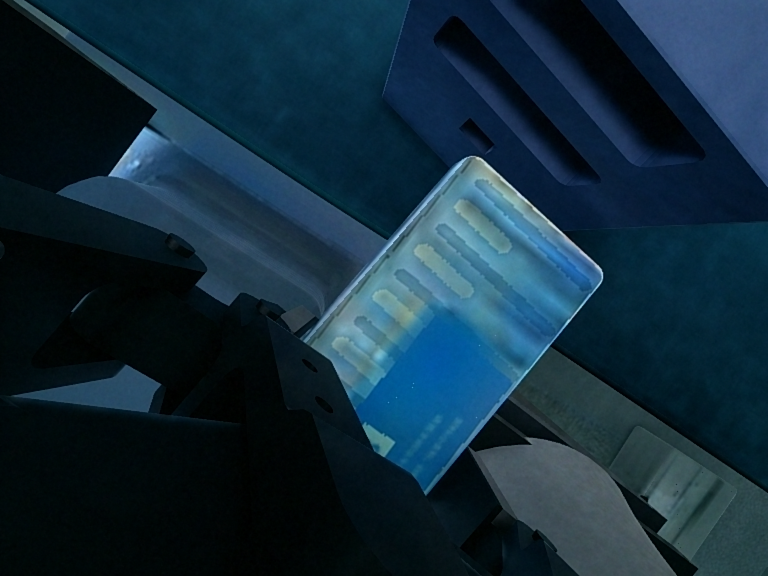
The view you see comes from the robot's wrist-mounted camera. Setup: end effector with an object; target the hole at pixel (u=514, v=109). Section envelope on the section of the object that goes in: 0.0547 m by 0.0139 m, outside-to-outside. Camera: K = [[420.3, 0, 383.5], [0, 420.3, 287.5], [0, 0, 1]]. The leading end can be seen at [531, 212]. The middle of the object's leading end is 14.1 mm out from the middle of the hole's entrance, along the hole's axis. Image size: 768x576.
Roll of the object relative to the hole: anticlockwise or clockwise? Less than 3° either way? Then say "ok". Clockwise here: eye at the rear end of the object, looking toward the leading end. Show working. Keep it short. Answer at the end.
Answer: Across its leading end, its midline runs from [467, 154] to [594, 269]
Matched to the hole, that would run from [469, 152] to [589, 269]
So it's rolled about 6° anticlockwise
Final answer: Anticlockwise

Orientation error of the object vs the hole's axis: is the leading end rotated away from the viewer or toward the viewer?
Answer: Away

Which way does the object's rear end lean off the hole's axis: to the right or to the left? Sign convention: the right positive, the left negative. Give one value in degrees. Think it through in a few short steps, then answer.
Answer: Leading end at [531, 212]
50 mm back along its center line: [422, 339]
If it were straight, that would be at [415, 333]
The difference has a component of 9.0 px to the right
At about 3.39 px/mm, that's 9.0 / 3.39 = 2.7 mm
Its rear end leans asin(2.7 / 50) = 3° that way, so its leading end points to the left
Final answer: 3

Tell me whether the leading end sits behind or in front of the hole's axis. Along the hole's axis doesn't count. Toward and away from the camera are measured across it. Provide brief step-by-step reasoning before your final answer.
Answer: Leading end at [531, 212], hole at [514, 109]
Gap along the axis ≈ 14.1 mm
Pushed straight in, it lands at [564, 178]
Its miss has a component of 16.8 px away from the viewer
Scale that way ≈ 1.71 px/mm
Offset = 16.8 / 1.71 = 9.8 mm
Final answer: Behind
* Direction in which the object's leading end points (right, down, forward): [0.65, -0.76, 0.04]
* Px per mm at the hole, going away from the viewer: 1.9
